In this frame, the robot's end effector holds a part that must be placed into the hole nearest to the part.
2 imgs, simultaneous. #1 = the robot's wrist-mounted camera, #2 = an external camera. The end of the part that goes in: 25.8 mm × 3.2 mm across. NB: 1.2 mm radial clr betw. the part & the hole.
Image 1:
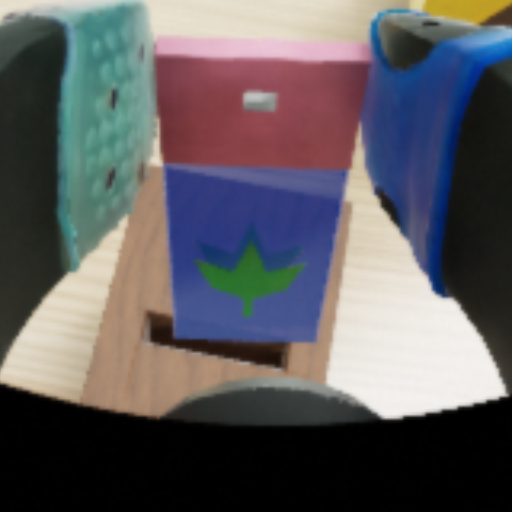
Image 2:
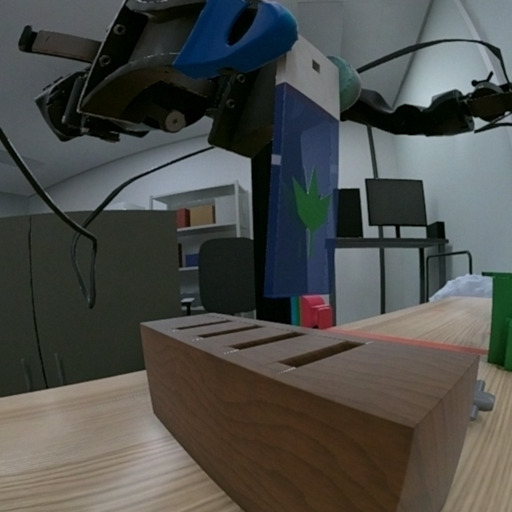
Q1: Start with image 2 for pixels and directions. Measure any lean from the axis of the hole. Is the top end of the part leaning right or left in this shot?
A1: Right.
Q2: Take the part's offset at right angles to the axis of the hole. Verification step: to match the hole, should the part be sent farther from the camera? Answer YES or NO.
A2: YES
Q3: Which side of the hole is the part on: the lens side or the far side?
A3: the lens side
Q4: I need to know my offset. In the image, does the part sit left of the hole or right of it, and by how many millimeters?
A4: Left of it, 6.2 mm
